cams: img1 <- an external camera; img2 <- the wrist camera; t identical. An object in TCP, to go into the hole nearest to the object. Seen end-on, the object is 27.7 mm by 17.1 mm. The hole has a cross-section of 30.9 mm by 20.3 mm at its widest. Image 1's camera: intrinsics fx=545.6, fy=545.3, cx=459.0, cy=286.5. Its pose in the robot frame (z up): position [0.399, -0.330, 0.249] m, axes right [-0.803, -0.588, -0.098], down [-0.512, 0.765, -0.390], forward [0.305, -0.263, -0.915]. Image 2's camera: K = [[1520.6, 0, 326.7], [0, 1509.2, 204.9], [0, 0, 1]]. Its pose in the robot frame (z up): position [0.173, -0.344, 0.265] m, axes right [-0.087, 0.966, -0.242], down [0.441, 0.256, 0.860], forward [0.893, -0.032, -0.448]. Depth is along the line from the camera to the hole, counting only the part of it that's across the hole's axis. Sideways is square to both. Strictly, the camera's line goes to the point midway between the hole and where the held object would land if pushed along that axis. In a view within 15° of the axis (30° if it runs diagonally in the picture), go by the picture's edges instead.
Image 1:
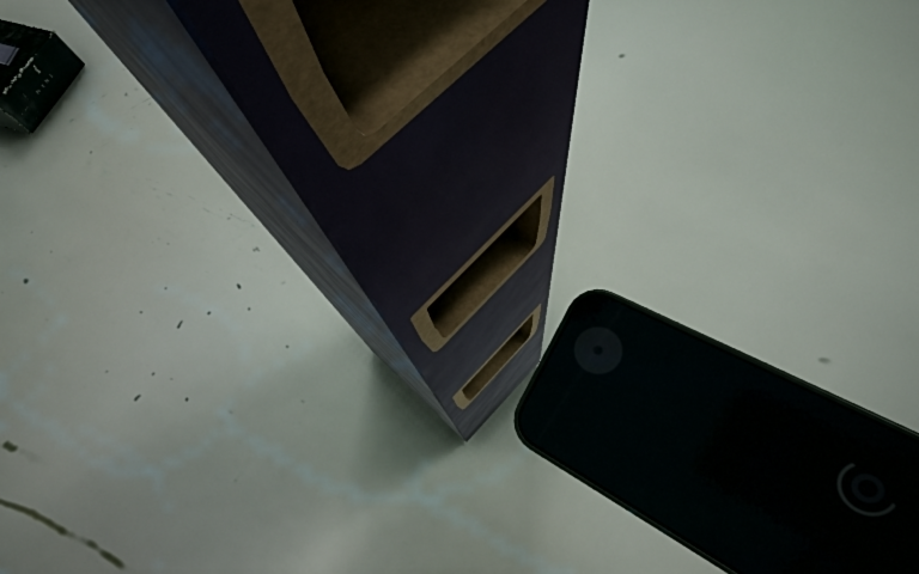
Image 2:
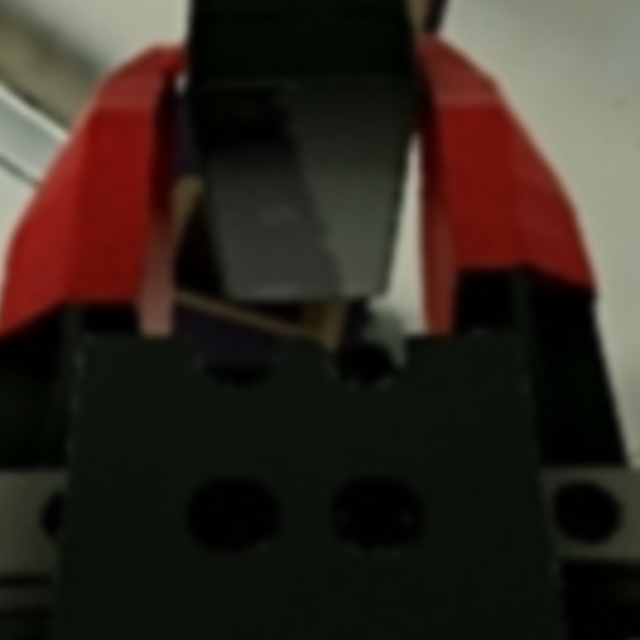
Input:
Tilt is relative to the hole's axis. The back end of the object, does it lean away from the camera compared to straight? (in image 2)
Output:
No

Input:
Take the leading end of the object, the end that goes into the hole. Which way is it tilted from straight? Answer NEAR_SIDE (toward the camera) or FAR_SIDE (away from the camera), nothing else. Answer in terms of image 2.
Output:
FAR_SIDE

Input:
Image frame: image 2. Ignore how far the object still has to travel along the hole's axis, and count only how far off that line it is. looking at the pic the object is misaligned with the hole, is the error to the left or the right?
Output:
to the right

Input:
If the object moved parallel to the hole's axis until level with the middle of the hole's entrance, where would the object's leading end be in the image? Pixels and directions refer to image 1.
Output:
(462, 284)

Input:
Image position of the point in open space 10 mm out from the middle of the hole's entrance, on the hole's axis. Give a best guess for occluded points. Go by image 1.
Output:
(527, 303)

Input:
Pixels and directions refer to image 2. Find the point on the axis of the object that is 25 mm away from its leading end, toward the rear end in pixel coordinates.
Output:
(303, 206)

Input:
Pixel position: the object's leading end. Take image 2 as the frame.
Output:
(304, 256)

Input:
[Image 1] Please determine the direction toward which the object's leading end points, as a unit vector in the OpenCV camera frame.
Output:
[-0.81, -0.42, 0.40]

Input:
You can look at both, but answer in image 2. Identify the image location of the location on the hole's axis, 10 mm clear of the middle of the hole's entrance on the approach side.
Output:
(264, 239)

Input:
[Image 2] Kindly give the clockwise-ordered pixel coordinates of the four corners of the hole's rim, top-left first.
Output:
(190, 187), (346, 238), (320, 334), (158, 282)

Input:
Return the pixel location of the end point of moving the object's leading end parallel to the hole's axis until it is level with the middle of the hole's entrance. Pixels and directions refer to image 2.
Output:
(281, 299)

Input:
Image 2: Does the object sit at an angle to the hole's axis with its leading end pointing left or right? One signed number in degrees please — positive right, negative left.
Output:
+9

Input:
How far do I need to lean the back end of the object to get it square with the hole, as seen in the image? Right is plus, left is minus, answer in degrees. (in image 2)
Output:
9°

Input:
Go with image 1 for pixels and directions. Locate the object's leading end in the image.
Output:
(552, 359)

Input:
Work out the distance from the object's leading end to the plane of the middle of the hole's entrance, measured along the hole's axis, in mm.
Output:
21.5

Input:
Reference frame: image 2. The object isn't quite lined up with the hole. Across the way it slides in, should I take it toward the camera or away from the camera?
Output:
away

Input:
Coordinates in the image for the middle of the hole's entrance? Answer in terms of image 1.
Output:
(488, 272)

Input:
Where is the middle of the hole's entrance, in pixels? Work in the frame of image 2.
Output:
(254, 260)

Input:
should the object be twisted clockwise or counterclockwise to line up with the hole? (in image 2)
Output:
clockwise

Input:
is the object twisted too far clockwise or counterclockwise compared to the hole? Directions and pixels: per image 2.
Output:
counterclockwise
